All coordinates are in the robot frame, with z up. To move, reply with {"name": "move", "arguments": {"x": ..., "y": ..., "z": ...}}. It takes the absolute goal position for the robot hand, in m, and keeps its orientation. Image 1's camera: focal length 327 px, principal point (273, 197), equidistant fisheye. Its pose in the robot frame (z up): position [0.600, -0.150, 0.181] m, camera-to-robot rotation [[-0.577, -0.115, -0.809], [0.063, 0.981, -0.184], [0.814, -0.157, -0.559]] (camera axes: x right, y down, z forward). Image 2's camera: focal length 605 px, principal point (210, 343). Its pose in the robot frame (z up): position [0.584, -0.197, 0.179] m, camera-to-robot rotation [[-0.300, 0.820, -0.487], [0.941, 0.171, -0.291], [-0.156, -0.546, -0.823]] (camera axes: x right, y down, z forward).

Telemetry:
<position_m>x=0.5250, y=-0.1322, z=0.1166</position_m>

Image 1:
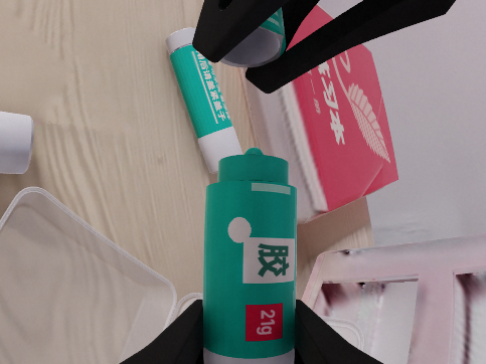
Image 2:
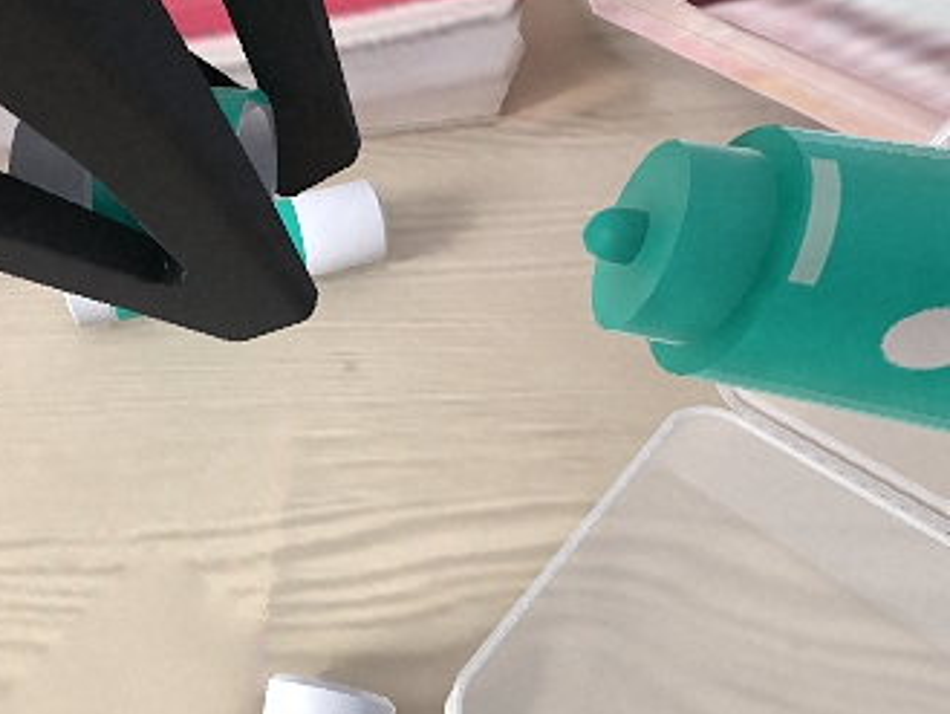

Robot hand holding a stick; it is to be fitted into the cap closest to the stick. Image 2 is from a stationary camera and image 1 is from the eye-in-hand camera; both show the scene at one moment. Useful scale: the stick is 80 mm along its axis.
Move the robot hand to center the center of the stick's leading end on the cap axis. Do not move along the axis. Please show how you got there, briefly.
Now at x=0.5250, y=-0.1322, z=0.1166
Move by x=-0.0019, y=0.0000, z=-0.0014
x: 0.5250 - 0.0019 = 0.5231
y: -0.1322 + 0.0000 = -0.1322
z: 0.1166 - 0.0014 = 0.1152
Final answer: {"name": "move", "arguments": {"x": 0.5231, "y": -0.1322, "z": 0.1152}}
